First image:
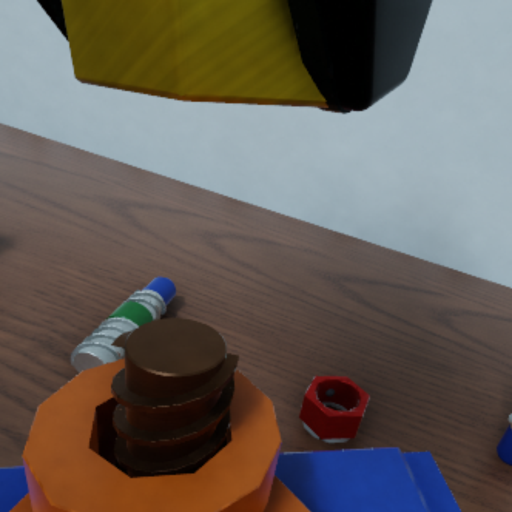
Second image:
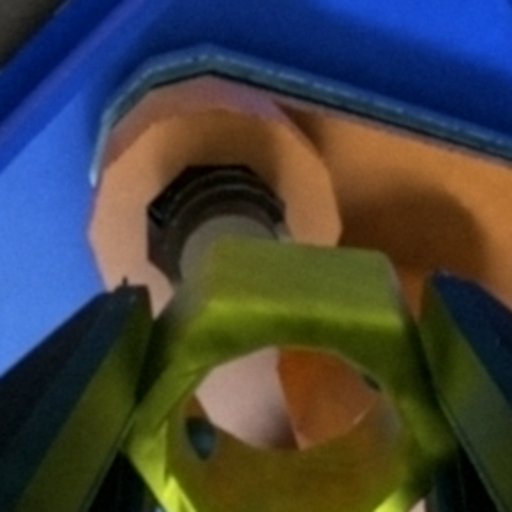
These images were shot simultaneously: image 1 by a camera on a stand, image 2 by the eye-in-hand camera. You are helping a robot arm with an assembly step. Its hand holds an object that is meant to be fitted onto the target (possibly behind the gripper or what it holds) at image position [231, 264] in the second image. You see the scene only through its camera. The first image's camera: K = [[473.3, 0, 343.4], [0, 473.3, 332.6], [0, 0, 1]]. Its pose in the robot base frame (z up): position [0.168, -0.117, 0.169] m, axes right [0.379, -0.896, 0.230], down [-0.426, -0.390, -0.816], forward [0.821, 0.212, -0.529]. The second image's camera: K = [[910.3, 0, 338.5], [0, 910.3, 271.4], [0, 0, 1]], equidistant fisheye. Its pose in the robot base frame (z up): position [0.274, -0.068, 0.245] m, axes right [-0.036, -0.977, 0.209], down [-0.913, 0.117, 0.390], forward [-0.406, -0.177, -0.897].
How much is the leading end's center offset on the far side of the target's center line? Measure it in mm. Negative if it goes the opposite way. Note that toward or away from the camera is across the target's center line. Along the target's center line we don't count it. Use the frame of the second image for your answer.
-3.3
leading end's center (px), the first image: (226, 91)
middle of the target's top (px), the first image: (177, 343)
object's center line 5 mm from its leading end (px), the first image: (224, 45)
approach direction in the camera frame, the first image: [-0.23, 0.82, 0.53]
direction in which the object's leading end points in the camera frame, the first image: [-0.09, 0.86, 0.50]
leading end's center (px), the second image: (286, 365)
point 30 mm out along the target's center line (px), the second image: (256, 360)
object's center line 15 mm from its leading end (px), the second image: (287, 444)
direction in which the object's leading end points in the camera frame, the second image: [-0.06, -0.41, 0.91]
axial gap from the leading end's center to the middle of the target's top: 38.9 mm
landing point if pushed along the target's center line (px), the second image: (245, 239)
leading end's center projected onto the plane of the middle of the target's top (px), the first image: (203, 339)

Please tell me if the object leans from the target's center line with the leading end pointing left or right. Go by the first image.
right

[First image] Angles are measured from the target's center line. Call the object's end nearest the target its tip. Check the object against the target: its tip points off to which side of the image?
Right
